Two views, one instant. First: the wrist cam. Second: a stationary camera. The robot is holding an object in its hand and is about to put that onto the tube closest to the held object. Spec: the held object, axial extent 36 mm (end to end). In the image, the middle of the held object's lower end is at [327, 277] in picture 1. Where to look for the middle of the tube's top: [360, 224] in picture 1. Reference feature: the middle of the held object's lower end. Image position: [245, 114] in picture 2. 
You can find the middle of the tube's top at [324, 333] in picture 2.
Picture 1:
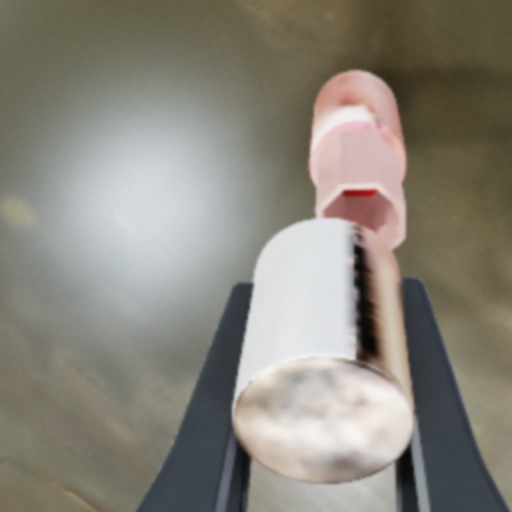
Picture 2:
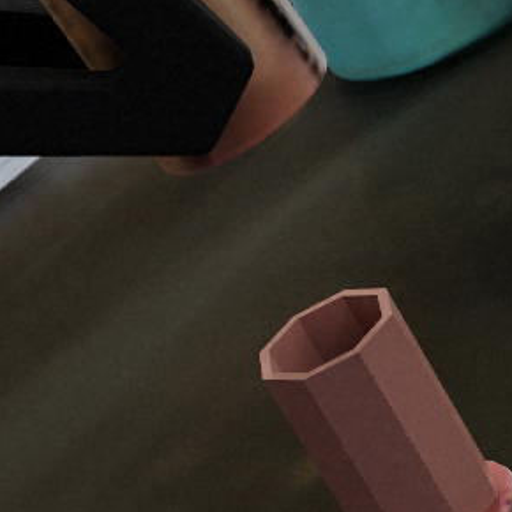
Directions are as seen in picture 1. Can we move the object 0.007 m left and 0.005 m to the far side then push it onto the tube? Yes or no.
No. That move goes the wrong way. Swing the object's rear end 4° to the near side, pivoting on its leading end. Move the object 0.007 m right and 0.005 m to the far side. Then guide it straight on.
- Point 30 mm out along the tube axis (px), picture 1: [363, 298]
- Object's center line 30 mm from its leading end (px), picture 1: [324, 396]
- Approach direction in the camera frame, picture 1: [0.05, -0.48, 0.87]
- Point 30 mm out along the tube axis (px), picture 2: [216, 151]
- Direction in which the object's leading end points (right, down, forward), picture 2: [0.55, 0.75, 0.38]
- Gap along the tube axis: 0.030 m
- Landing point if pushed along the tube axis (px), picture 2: [351, 296]
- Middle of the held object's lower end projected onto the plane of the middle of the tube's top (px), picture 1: [329, 205]
